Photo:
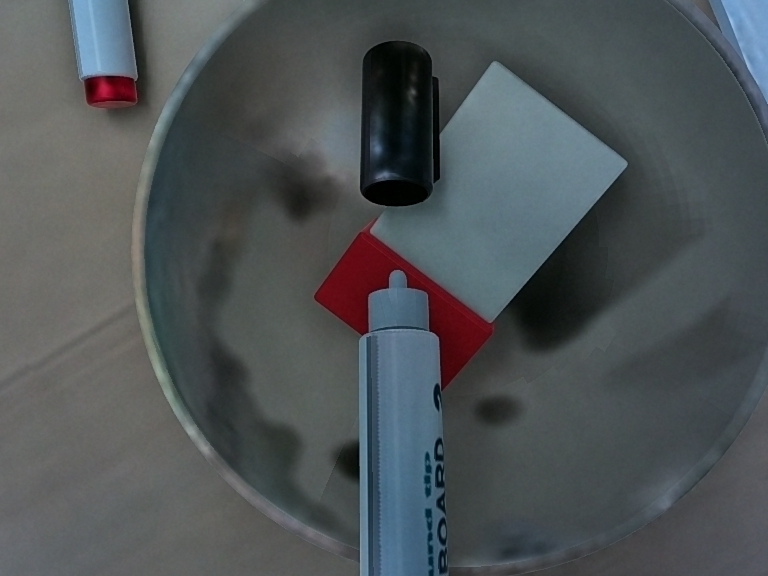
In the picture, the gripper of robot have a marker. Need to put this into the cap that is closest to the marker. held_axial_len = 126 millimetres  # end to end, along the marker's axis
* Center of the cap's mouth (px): x=396, y=194
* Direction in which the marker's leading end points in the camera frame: [-0.02, -0.96, 0.29]

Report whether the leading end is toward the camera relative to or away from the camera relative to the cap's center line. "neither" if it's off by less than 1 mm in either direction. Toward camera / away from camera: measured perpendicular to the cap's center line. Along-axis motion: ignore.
Toward

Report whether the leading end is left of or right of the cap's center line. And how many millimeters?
Right, 0.3 mm

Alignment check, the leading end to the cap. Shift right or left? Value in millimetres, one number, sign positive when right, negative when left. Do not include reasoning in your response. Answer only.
-0.3
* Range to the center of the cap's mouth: 13.8 cm
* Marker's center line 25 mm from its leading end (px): x=400, y=400
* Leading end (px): x=397, y=270
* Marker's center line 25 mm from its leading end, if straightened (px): x=396, y=401

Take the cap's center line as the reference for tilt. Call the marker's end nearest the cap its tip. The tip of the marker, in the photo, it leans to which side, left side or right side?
left

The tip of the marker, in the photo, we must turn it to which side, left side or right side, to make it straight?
right
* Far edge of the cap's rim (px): x=396, y=206
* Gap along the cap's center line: 16.6 mm
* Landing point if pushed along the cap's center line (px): x=397, y=190
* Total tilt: 2°
